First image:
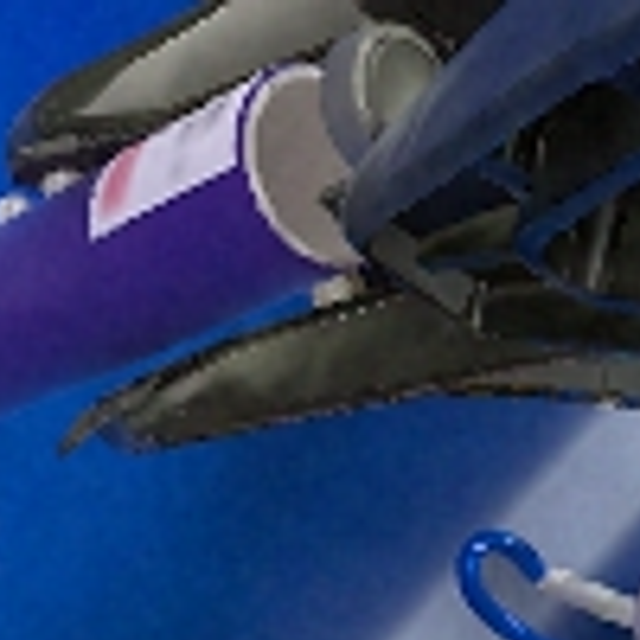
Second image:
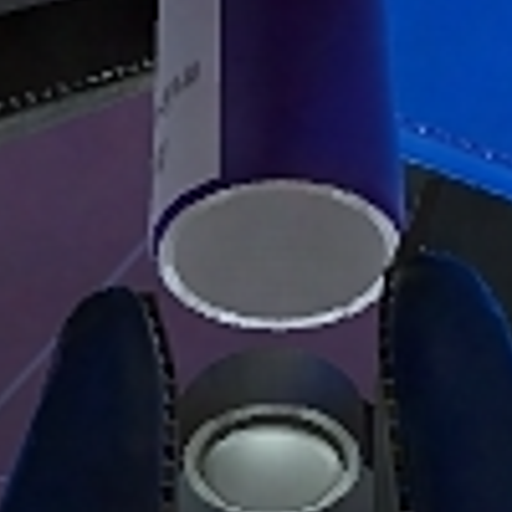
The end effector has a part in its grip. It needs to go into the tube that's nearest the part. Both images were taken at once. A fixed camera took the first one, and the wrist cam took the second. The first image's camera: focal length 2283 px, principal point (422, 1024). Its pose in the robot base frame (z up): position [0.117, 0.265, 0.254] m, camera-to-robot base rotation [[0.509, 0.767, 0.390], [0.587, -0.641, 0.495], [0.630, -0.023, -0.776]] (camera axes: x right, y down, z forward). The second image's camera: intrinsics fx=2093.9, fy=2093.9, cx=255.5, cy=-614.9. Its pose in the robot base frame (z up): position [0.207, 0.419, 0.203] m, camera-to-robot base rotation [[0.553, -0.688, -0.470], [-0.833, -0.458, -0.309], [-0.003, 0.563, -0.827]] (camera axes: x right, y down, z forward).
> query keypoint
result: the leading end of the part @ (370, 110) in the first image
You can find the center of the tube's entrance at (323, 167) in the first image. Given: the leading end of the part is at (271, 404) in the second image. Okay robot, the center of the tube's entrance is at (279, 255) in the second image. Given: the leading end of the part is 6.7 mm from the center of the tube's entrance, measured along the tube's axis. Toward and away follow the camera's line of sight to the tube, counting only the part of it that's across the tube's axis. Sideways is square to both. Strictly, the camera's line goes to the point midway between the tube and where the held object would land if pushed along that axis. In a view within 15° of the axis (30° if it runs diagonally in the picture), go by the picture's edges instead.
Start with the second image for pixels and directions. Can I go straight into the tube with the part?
No. Swing the part's back end 6° to the far side, pivoting on its leading end. Shift the part 1.7 mm to the near side. Then push it straight in.
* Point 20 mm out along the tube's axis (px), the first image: (537, 54)
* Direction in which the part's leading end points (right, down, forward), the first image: [-0.71, -0.02, 0.71]
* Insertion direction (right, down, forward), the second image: [0.00, -0.56, 0.83]
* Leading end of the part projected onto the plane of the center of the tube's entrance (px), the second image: (270, 275)
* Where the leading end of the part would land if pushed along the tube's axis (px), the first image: (303, 147)
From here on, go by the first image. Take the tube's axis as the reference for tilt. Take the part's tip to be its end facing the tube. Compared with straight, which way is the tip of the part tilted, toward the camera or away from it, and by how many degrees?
Toward the camera, 4°
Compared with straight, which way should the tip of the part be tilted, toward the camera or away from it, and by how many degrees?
Away from the camera, 4°
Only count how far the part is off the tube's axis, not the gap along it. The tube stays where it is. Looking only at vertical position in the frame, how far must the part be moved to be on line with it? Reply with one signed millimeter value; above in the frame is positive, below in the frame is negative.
-1.6 mm
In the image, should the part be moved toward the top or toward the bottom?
Bottom
